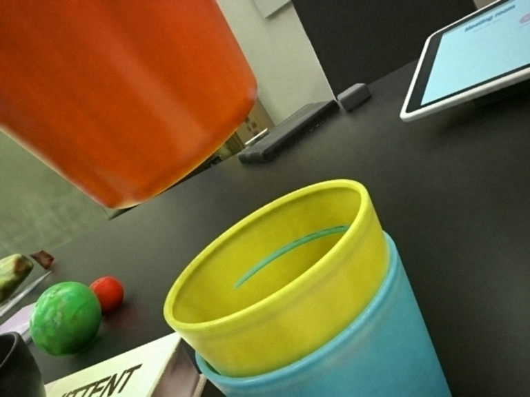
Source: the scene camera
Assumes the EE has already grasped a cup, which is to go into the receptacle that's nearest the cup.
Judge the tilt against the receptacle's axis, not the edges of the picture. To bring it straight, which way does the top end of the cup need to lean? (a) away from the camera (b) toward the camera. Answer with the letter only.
a

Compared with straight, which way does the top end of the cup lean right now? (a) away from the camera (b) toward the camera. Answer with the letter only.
b

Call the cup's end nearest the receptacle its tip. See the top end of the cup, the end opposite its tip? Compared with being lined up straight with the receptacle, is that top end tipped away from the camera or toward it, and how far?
Toward the camera, 8 degrees.

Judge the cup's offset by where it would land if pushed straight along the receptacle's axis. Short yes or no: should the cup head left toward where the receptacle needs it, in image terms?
No

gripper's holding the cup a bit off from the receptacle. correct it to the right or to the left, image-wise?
to the right

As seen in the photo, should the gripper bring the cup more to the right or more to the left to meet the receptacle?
It should bring it more to the right.

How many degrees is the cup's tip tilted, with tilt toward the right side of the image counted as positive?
6°

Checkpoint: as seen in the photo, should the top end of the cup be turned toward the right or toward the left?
right

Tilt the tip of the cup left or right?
Left

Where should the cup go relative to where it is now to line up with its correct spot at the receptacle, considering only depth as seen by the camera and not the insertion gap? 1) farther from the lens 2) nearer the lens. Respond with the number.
1

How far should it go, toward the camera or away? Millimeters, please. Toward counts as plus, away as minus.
-6.6 mm

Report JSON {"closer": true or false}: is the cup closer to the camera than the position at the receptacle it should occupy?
{"closer": true}
